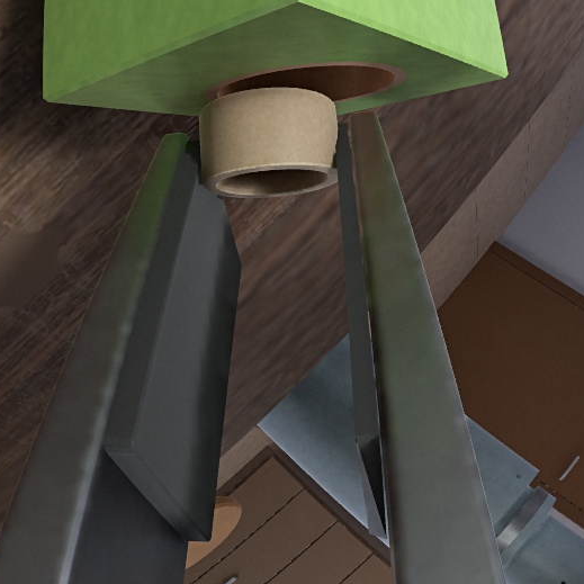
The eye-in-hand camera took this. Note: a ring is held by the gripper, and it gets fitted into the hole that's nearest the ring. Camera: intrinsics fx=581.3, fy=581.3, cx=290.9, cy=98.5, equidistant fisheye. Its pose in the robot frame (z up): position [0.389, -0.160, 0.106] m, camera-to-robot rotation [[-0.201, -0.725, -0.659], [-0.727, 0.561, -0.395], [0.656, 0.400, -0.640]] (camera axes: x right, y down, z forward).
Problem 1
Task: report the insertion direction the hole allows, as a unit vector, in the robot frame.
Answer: [0.60, -0.55, -0.58]

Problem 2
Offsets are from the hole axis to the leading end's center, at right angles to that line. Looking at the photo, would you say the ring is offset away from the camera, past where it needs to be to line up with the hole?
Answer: Yes

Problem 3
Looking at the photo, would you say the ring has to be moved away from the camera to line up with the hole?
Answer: No

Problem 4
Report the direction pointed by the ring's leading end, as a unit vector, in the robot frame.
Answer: [0.46, -0.60, -0.66]

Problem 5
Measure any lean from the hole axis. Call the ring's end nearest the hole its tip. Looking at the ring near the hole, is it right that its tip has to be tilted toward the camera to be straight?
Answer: Yes

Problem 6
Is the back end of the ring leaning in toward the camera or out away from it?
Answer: toward

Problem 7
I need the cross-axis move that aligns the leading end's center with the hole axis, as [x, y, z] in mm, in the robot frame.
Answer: [2.2, -3.6, 5.8]

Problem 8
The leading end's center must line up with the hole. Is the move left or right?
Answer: right

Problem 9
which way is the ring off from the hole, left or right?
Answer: left

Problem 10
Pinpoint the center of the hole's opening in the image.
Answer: (306, 88)

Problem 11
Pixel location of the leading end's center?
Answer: (267, 112)

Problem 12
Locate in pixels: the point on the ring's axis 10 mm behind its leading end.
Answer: (272, 176)

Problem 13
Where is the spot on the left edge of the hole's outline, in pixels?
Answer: (217, 97)

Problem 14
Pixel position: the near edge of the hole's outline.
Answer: (307, 67)

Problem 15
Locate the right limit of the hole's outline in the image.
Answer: (393, 80)

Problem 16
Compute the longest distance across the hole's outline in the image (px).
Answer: 178

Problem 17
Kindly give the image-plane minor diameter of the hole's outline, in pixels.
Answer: 37

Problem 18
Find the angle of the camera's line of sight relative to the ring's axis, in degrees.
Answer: 70.5

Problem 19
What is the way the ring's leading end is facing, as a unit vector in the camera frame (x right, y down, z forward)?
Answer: [-0.09, -0.93, 0.35]

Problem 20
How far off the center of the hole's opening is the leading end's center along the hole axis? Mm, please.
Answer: 2.2 mm

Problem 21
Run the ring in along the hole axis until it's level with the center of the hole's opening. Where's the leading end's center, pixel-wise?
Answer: (265, 98)

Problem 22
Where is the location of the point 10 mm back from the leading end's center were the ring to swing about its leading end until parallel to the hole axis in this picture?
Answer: (273, 178)

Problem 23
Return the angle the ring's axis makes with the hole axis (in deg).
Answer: 9.7

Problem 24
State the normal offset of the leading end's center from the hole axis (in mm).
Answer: 7.2
